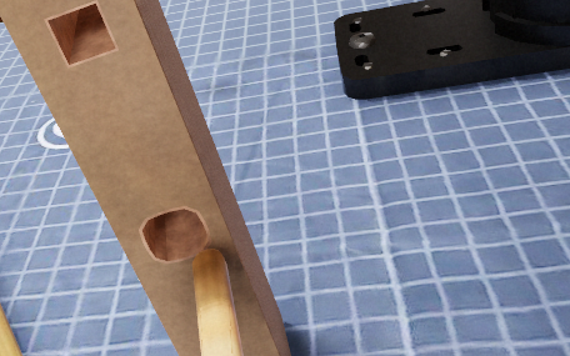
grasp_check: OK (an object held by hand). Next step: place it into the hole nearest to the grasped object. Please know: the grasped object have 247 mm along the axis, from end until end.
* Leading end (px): (208, 259)
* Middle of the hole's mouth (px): (175, 235)
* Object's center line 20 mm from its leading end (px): (216, 314)
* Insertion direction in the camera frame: [-0.07, -0.54, 0.84]
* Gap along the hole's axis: 1.9 mm
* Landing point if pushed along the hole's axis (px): (208, 253)
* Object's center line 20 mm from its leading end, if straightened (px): (218, 327)
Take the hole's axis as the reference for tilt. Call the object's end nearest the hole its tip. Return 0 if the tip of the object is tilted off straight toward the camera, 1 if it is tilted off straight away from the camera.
1
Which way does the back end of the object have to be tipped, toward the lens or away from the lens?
Away from the lens
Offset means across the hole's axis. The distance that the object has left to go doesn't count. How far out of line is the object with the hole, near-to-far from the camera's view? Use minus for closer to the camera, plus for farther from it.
+5.8 mm
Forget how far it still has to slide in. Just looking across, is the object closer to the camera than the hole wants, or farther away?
farther away
